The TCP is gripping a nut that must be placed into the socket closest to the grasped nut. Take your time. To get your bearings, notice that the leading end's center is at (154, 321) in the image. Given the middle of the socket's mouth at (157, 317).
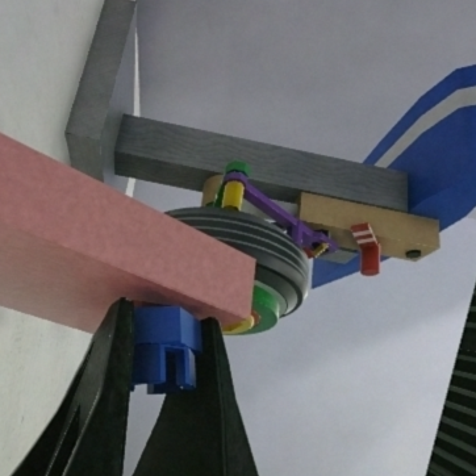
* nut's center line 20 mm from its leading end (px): (154, 377)
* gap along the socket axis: 6.3 mm
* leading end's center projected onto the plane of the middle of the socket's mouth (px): (157, 305)
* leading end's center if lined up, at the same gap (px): (154, 332)
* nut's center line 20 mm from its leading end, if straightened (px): (144, 376)
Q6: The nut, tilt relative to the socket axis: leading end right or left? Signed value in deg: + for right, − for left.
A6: -10.5
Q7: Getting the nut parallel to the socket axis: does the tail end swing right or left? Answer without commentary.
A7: left
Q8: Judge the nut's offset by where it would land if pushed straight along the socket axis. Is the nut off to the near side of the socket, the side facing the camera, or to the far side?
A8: near
